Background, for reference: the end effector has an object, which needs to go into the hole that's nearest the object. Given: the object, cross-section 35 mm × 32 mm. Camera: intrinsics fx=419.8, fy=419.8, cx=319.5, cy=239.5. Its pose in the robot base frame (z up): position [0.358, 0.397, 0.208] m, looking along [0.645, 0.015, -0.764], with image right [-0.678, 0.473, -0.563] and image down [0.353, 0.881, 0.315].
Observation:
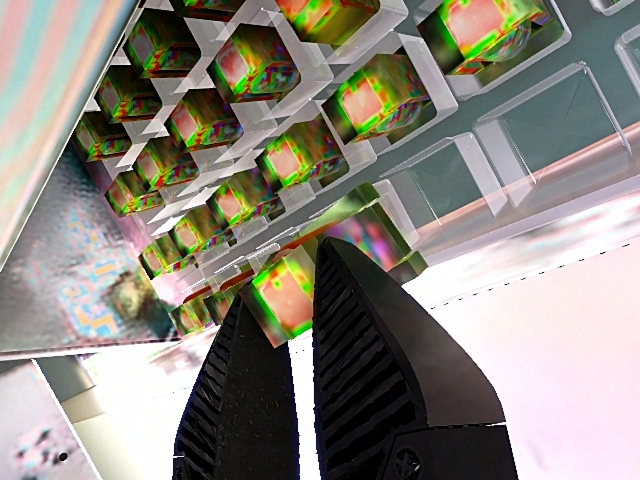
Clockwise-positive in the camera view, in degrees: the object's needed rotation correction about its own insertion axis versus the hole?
7°
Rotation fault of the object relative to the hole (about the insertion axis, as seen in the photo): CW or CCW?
CCW
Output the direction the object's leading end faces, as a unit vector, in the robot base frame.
[0.01, 0.00, -1.00]
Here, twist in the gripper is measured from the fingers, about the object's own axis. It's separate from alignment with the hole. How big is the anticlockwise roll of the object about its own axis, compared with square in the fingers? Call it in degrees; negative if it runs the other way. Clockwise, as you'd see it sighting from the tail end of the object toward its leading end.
6
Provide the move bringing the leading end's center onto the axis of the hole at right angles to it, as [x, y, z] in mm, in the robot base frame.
[-9.3, -1.7, 0.0]
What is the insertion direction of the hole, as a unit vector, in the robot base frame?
[0.00, 0.00, -1.00]
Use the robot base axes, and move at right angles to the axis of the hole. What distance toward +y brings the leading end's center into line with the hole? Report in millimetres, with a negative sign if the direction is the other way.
-1.7
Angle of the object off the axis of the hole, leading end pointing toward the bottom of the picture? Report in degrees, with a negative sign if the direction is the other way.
0
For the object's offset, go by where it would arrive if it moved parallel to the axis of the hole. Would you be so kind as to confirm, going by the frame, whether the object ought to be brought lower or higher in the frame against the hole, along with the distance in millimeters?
Higher, 6.8 mm
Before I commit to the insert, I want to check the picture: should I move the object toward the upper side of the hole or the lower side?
Move it toward the upper side in the picture.
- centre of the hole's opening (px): (431, 199)
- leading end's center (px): (372, 240)
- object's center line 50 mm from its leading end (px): (291, 297)
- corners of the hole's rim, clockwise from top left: (373, 179), (450, 134), (497, 223), (414, 256)
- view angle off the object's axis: 33°
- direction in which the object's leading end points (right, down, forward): [0.55, -0.31, 0.77]
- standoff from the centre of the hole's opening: 40.5 mm
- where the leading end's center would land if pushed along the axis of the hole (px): (415, 211)
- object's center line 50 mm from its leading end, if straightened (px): (288, 297)
